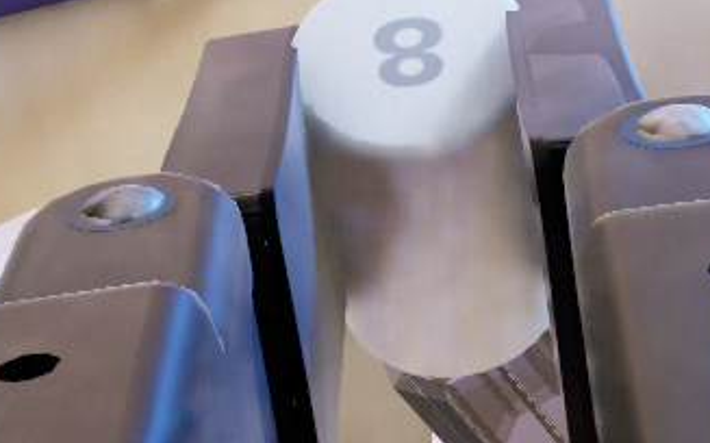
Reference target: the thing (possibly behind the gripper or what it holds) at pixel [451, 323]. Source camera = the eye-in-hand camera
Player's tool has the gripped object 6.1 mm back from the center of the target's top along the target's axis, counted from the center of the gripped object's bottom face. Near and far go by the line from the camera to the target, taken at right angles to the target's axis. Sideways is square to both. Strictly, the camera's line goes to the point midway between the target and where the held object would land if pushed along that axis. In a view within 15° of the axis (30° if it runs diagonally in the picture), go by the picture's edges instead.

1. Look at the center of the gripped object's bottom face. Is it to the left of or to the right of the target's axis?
right
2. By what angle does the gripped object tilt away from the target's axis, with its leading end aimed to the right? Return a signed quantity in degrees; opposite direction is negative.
-16
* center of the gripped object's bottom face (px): [451, 276]
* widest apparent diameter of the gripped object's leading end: 230 px
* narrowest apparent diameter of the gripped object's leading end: 194 px
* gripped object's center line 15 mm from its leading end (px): [429, 161]
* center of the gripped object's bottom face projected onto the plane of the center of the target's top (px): [481, 313]
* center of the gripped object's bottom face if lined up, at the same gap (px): [420, 286]
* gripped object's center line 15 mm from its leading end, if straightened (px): [370, 177]
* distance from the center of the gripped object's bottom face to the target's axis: 2.6 mm
